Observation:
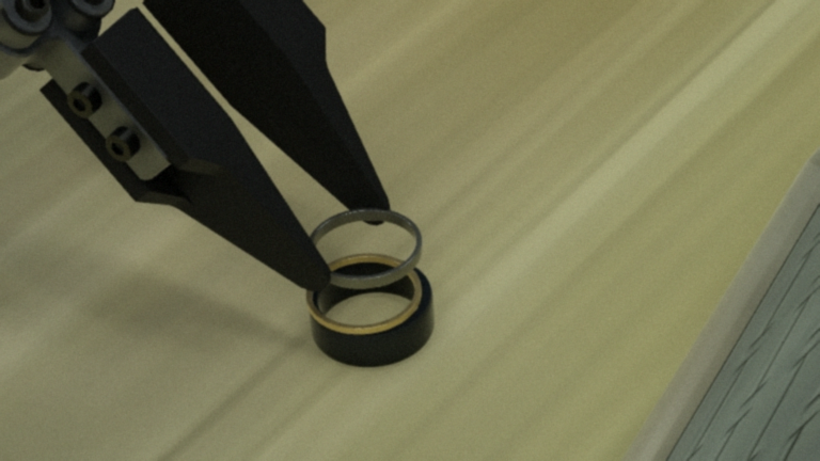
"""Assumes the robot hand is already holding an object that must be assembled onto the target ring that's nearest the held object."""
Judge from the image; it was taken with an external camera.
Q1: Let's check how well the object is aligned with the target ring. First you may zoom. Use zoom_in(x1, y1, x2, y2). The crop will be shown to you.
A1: zoom_in(270, 170, 480, 380)
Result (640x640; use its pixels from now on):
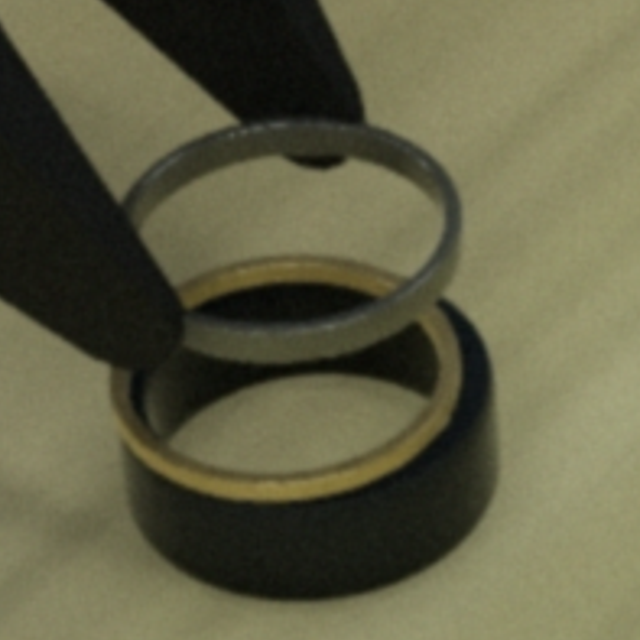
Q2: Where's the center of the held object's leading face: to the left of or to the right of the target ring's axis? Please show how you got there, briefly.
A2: Bottom at (289, 253), target ring at (283, 364)
Gap along the axis ≈ 8.8 mm
Pushed straight on, it lands at (300, 365)
Its miss has a component of 16.8 px to the right
Scale that way ≈ 16.53 px/mm
Offset = 16.8 / 16.53 = 1.0 mm
Final answer: Right
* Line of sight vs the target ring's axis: 50°
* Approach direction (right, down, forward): [0.06, 0.78, 0.62]
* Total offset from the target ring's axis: 1.1 mm
